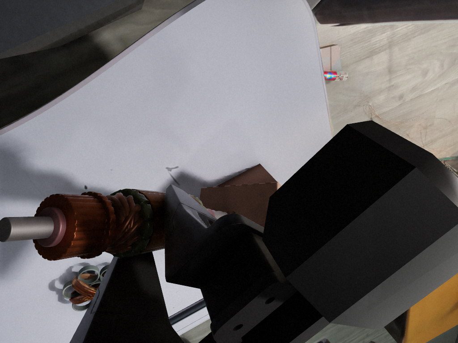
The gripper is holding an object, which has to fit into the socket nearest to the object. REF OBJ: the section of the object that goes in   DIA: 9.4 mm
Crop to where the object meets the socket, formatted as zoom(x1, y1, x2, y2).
zoom(180, 170, 280, 270)
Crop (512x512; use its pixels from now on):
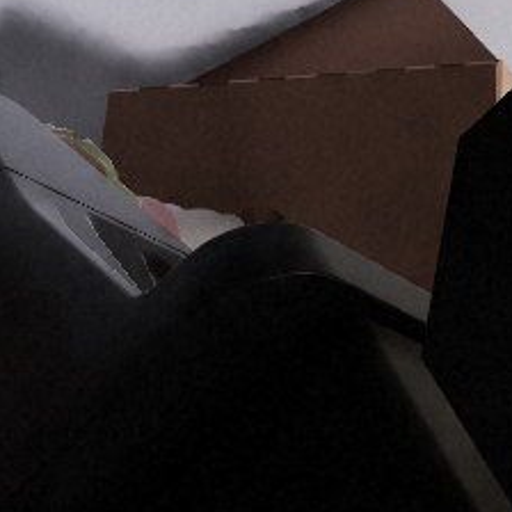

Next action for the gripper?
Tilt the object's rear end 11 deg toward the top of the picture and 11 deg further from the camera, pivoting on its leading end. Move the object 2.5 mm nearer to the camera. Then slide it straight in.
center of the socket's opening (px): [254, 247]
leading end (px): [228, 236]
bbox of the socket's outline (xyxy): [218, 206, 292, 289]
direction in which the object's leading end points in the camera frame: [0.38, 0.13, 0.91]
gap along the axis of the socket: 5.4 mm
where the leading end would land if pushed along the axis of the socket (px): [243, 243]
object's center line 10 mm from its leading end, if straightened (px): [200, 221]
